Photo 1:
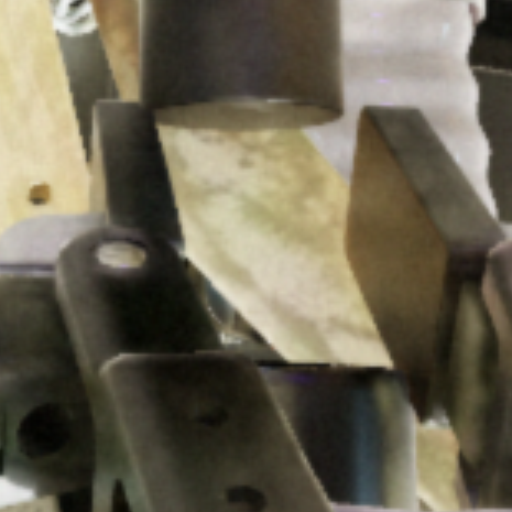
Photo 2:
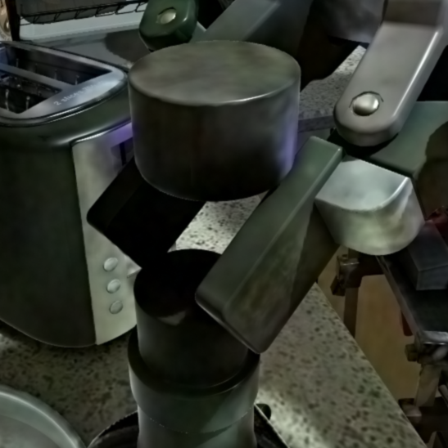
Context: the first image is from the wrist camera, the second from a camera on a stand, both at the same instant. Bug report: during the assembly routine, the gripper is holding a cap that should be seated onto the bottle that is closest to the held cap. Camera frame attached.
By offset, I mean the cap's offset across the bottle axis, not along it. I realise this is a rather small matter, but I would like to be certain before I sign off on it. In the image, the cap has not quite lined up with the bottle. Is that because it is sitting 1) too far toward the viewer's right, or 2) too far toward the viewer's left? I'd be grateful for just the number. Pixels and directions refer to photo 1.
1
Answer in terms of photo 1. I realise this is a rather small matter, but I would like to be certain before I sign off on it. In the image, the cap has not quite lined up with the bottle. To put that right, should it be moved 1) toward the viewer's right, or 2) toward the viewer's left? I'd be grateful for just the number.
2
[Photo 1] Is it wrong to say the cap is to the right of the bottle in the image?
No
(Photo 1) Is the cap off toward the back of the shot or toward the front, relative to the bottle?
Toward the front
